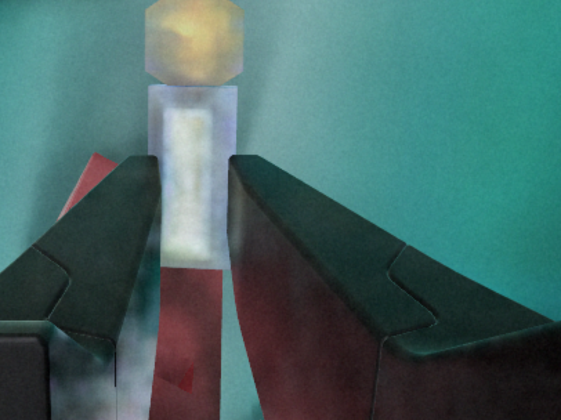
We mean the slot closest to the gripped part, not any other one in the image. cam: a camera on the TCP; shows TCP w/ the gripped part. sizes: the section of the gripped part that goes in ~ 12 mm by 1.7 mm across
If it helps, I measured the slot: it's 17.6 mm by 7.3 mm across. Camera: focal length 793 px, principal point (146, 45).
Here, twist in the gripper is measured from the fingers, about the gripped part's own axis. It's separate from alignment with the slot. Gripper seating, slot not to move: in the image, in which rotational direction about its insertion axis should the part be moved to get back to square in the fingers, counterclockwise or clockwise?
Counterclockwise
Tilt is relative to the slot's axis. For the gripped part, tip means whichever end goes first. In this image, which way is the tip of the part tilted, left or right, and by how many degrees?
Right, 28 degrees
